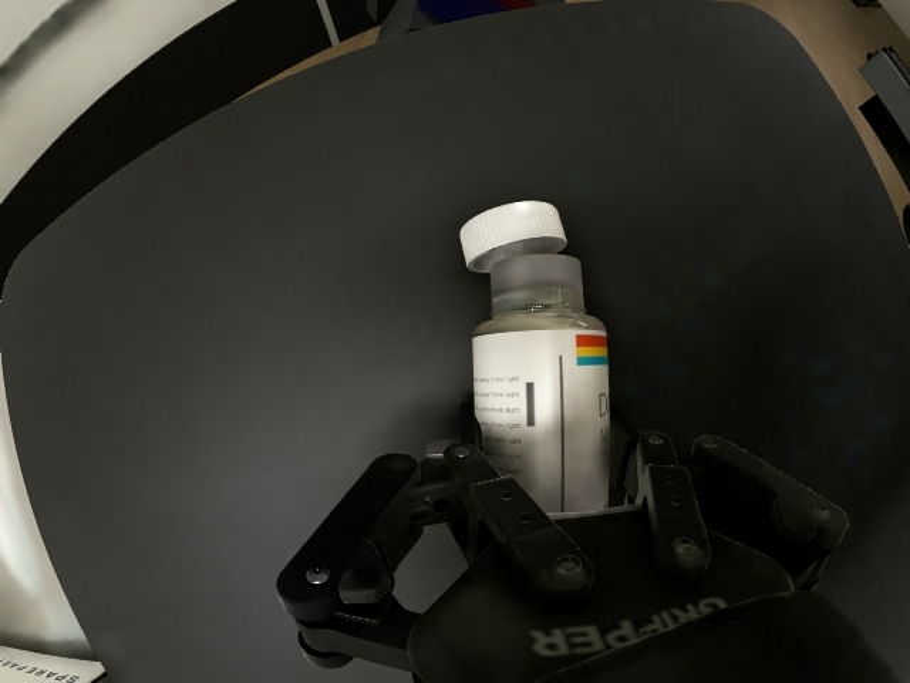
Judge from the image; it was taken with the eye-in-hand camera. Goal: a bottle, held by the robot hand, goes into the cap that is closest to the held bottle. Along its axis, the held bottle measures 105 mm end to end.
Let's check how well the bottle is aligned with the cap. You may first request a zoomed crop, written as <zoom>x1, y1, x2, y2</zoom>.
<zoom>300, 140, 750, 590</zoom>
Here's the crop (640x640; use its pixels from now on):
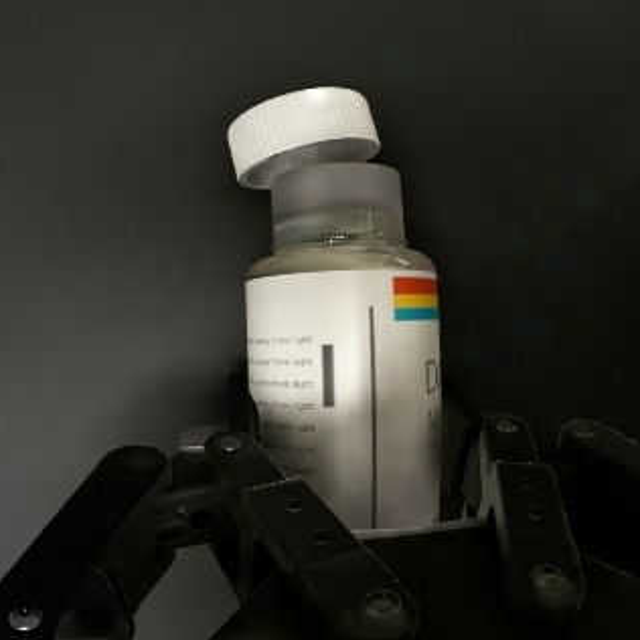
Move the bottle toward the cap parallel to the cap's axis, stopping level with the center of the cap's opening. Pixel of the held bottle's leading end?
[330, 160]
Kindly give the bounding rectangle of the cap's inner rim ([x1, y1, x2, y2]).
[247, 141, 371, 186]
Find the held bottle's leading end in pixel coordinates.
[335, 180]
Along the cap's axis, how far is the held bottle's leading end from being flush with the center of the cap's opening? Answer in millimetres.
5.6 mm
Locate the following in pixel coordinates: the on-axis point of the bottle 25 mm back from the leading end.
[340, 272]
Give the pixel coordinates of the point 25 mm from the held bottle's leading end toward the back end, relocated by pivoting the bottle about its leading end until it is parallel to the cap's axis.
[358, 270]
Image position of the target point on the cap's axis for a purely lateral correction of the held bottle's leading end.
[314, 185]
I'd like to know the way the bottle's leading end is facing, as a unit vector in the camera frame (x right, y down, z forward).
[-0.03, -1.00, 0.08]
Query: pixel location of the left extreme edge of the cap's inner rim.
[247, 181]
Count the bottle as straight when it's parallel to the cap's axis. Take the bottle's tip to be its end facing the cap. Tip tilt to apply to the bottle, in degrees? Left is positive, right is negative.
+11°
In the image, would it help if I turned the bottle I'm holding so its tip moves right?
No
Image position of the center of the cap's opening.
[309, 165]
